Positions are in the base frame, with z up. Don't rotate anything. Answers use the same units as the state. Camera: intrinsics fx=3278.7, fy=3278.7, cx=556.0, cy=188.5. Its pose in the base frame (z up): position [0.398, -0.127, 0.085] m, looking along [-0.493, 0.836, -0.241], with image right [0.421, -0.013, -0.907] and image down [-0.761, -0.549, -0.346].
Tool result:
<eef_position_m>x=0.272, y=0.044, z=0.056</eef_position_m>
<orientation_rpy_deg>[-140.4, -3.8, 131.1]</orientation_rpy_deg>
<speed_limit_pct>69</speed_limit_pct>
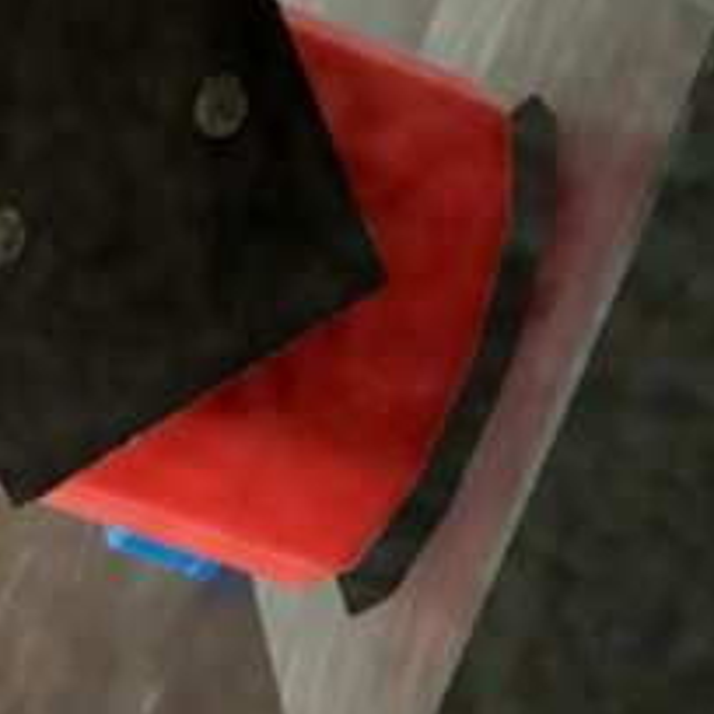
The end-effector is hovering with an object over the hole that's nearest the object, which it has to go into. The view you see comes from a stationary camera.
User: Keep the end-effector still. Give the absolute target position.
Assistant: x=0.272, y=0.044, z=0.056
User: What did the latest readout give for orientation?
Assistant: [-140.4, -3.8, 131.1]
